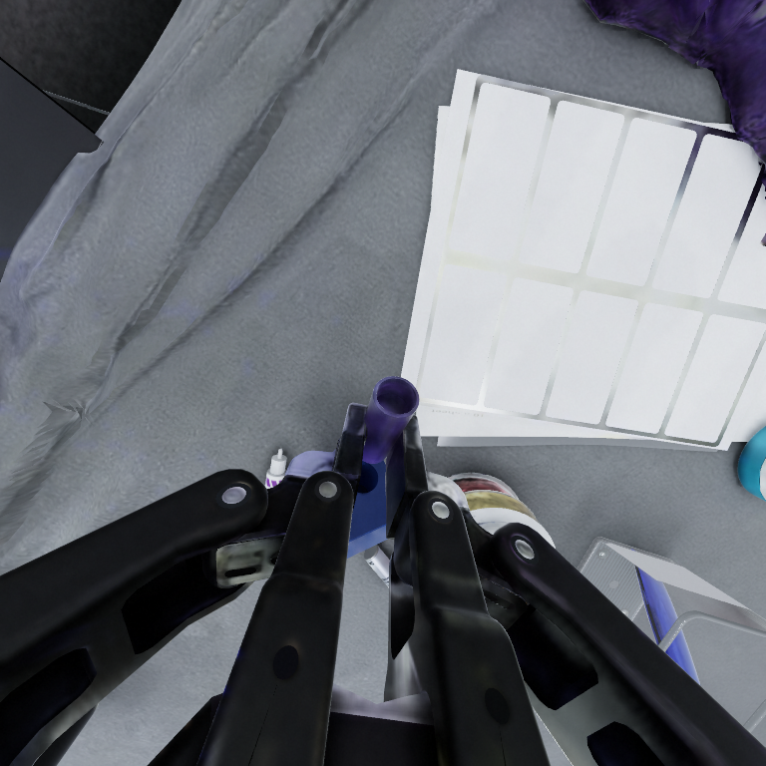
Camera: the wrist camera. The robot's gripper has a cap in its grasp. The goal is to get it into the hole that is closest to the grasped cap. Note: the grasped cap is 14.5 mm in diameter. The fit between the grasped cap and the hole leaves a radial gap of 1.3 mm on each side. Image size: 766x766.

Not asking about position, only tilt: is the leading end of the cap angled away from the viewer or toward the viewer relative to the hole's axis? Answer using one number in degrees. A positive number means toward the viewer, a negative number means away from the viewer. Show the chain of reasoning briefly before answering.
If it were straight, the cap would be seen about 32° from end-on
It's seen about 21° from end-on
Its tail end leans 32 - 21 = 11° toward the viewer, so its leading end points away from the viewer
=> -11
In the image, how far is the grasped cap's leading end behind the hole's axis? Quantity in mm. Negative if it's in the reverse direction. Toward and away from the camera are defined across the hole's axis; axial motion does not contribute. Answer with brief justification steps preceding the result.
Leading end at (372, 447), hole at (362, 476)
Gap along the axis ≈ 33.1 mm
Pushed straight in, it lands at (360, 480)
Its miss has a component of 3.8 px toward the viewer
Scale that way ≈ 1.85 px/mm
Offset = 3.8 / 1.85 = 2.1 mm
=> -2.1
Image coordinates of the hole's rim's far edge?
(367, 462)
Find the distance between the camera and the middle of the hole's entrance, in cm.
15.0 cm
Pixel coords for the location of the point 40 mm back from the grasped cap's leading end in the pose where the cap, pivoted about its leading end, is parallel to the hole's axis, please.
(393, 383)
